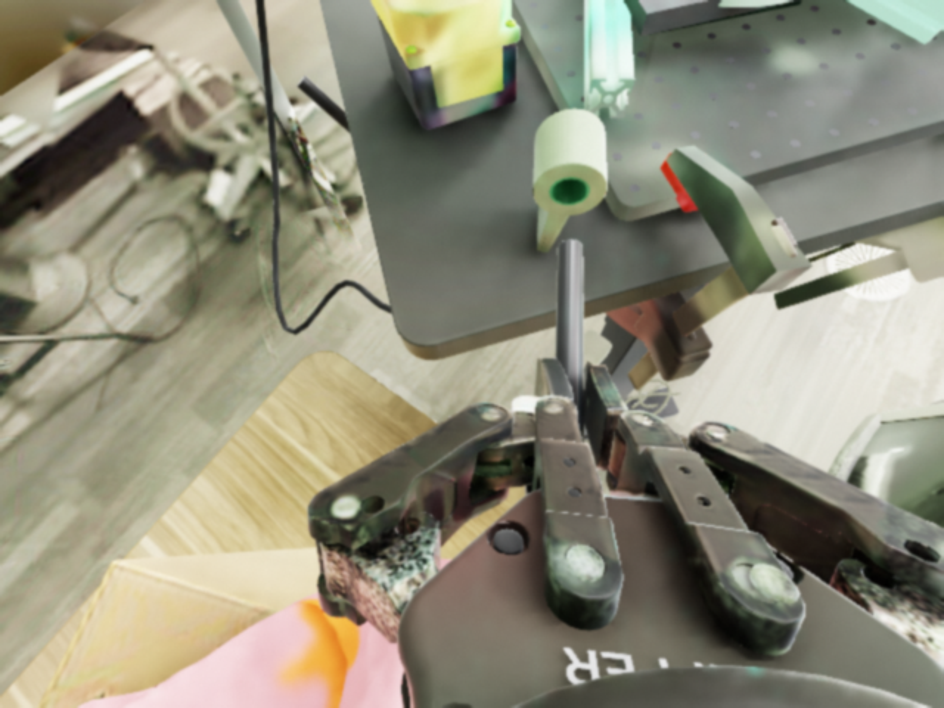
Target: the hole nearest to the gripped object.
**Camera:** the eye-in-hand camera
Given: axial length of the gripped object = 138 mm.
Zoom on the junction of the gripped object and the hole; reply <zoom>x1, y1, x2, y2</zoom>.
<zoom>410, 130, 650, 370</zoom>
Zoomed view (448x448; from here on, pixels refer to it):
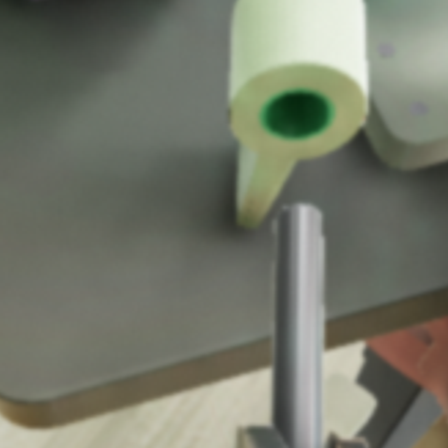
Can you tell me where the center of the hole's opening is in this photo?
(297, 115)
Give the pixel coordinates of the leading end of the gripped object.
(298, 215)
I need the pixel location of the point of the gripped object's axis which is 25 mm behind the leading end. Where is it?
(298, 304)
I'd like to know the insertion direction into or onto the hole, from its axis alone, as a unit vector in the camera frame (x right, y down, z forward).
[0.08, -0.92, 0.38]
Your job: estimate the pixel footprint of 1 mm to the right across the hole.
3.9
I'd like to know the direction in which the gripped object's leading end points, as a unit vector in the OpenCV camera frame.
[0.09, -0.91, 0.39]
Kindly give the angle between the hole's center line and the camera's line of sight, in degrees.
47 degrees
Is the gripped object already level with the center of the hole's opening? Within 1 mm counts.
no
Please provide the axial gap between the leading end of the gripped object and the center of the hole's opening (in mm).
34 mm
